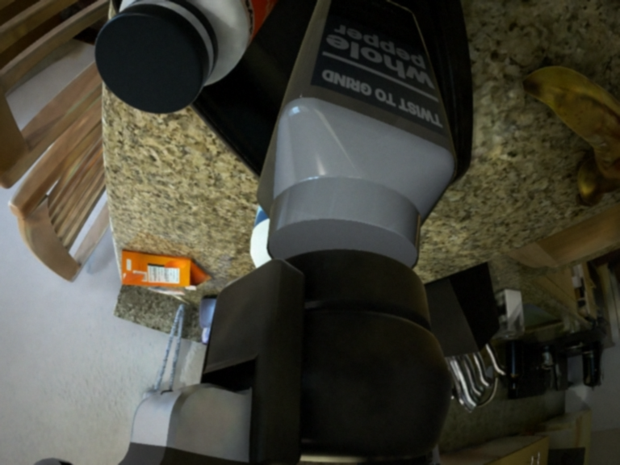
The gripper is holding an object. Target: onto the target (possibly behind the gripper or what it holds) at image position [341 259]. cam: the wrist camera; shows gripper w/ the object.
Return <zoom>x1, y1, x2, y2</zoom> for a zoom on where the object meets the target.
<zoom>200, 105, 560, 465</zoom>
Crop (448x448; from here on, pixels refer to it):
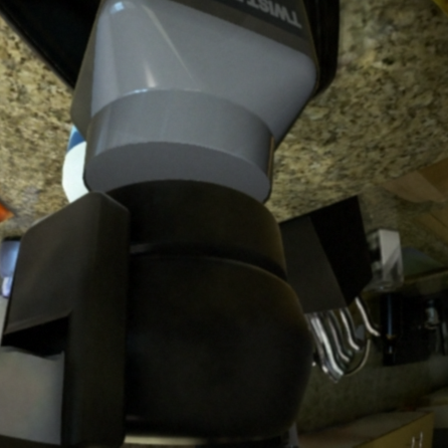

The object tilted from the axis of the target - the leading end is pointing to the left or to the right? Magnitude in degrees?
4 degrees left

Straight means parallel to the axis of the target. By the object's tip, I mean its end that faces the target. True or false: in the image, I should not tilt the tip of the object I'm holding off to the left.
True

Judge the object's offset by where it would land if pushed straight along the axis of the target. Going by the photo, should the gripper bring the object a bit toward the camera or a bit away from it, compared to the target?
A bit toward the camera, 6.0 mm.

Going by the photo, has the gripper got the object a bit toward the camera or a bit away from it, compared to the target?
A bit away from the camera, 6.0 mm.

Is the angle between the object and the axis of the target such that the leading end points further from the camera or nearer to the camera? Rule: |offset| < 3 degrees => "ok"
Further
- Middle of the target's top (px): (175, 192)
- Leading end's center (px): (173, 245)
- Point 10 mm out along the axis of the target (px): (171, 235)
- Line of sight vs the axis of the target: 65 degrees
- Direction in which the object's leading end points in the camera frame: [0.06, -0.72, 0.69]
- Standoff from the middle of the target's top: 10.2 mm
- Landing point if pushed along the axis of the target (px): (177, 203)
